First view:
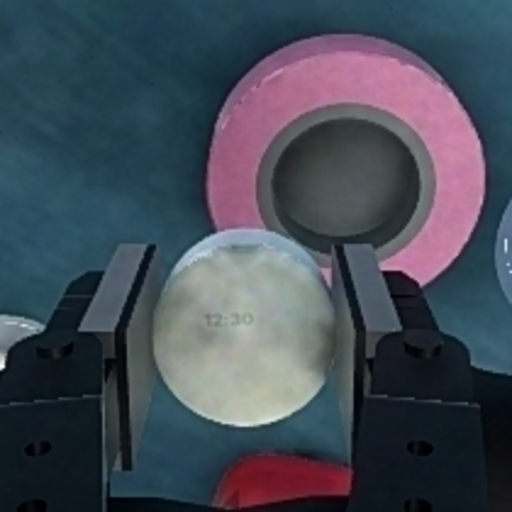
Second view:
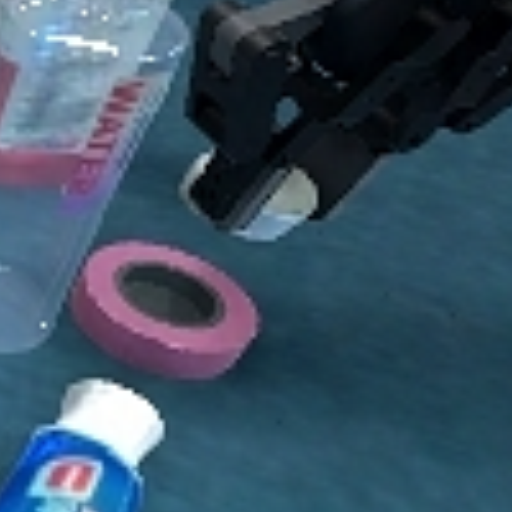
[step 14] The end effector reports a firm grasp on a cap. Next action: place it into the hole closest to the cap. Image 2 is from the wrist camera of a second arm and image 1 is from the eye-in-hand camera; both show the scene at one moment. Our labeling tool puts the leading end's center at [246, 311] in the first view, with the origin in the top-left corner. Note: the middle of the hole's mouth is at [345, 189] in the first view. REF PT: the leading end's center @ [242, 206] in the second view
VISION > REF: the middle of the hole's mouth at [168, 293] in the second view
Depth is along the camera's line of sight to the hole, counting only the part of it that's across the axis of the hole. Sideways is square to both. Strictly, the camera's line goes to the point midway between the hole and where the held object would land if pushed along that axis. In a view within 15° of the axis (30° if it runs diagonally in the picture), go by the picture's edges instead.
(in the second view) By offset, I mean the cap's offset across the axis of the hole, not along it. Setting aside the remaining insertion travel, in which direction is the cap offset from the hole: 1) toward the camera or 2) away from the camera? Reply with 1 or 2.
2

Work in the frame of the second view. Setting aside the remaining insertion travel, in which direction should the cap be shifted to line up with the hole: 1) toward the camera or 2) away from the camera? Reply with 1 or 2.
1

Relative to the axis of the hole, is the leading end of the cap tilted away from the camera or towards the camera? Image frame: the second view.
Away

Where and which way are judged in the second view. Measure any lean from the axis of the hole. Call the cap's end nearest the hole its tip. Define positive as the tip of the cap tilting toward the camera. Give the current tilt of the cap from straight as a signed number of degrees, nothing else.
-9.7

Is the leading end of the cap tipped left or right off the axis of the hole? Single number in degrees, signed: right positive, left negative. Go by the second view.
-12.8

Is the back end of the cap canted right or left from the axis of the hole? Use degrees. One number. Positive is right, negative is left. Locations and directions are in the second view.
12.8
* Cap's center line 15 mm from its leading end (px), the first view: [244, 333]
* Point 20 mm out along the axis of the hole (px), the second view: [189, 259]
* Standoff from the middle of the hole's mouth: 37.5 mm
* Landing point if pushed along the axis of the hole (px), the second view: [200, 271]
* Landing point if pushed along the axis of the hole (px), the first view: [251, 225]

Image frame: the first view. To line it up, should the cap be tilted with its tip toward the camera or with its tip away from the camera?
Tilt it 15.9° with its tip toward the camera.
